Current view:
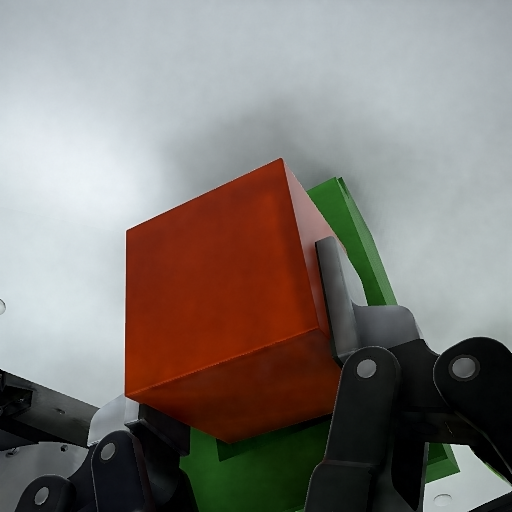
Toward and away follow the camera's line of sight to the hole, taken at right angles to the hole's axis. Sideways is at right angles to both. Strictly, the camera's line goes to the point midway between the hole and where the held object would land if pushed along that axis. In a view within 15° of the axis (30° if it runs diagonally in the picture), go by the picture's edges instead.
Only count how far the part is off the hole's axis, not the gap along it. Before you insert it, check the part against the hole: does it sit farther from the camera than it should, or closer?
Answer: Closer

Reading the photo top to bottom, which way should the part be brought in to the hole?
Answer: Toward the bottom

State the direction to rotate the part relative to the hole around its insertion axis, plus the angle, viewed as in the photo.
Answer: counterclockwise, 4°
